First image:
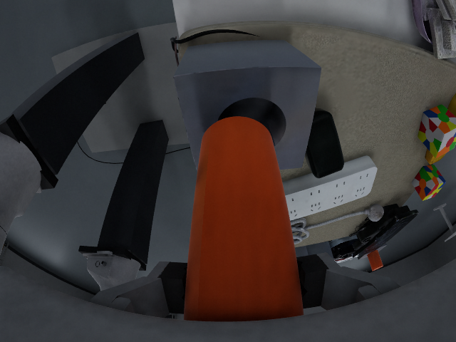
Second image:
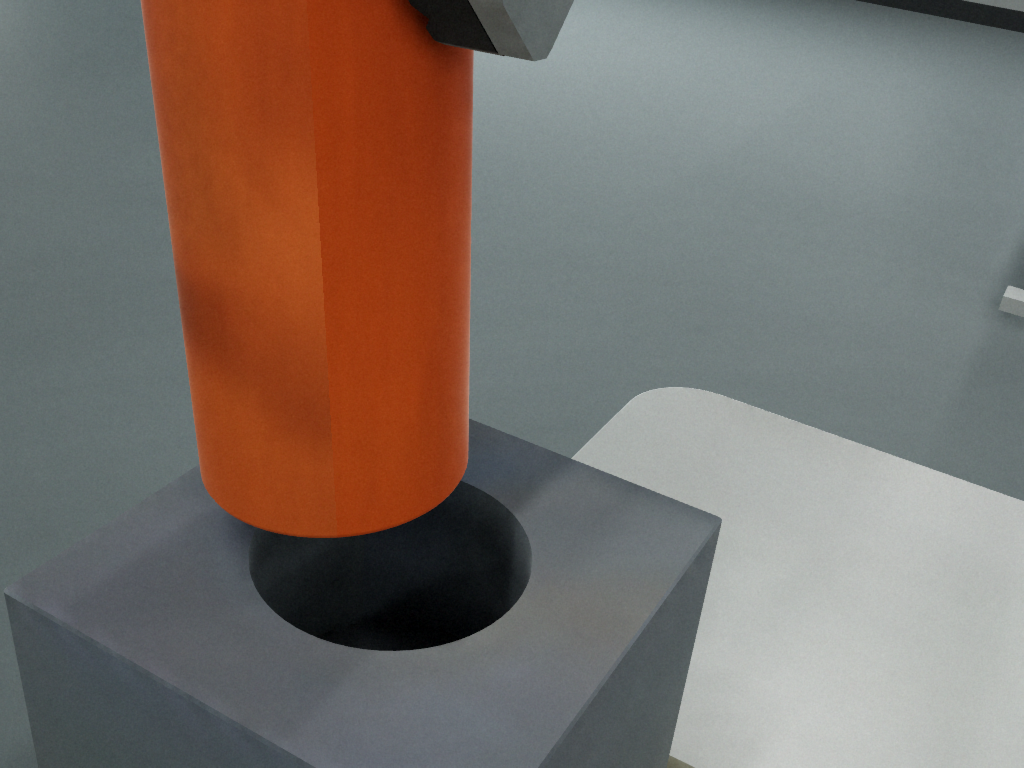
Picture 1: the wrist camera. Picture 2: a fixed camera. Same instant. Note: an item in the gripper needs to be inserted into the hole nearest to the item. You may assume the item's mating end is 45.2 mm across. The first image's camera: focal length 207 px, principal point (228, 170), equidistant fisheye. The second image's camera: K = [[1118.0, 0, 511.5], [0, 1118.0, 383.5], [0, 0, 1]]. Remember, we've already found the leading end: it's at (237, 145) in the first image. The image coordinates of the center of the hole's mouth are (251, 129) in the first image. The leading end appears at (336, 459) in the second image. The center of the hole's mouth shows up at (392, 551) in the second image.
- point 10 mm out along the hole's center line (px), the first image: (253, 137)
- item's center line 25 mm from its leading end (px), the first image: (238, 175)
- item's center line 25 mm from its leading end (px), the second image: (329, 329)
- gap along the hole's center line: 15.0 mm
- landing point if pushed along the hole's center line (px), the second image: (335, 528)
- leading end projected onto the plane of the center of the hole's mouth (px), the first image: (234, 131)

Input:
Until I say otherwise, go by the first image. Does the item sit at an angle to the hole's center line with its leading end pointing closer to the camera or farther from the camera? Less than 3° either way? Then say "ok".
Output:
ok

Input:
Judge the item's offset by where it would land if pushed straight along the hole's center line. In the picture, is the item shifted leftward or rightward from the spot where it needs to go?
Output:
It's shifted leftward.

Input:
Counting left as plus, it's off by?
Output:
11.8 mm

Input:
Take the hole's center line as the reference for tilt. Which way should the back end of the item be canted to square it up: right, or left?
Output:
It should be canted right.

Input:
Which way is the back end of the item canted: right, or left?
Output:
It's canted left.

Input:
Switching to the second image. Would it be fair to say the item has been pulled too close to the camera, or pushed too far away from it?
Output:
pushed
